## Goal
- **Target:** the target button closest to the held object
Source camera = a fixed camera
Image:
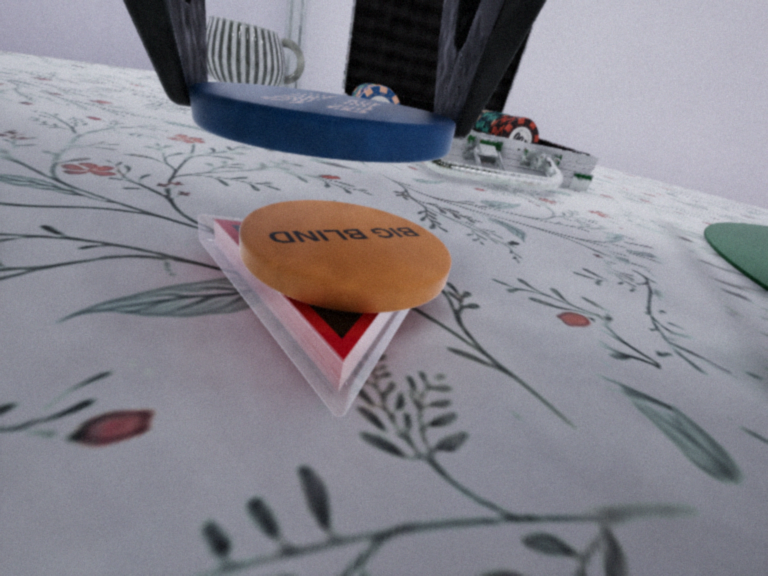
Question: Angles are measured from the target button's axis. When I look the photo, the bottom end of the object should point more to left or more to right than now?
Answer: left
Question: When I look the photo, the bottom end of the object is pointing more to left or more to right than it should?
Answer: right
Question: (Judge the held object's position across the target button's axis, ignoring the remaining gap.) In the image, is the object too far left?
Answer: Yes
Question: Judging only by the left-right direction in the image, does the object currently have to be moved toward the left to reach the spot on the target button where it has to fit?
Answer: No
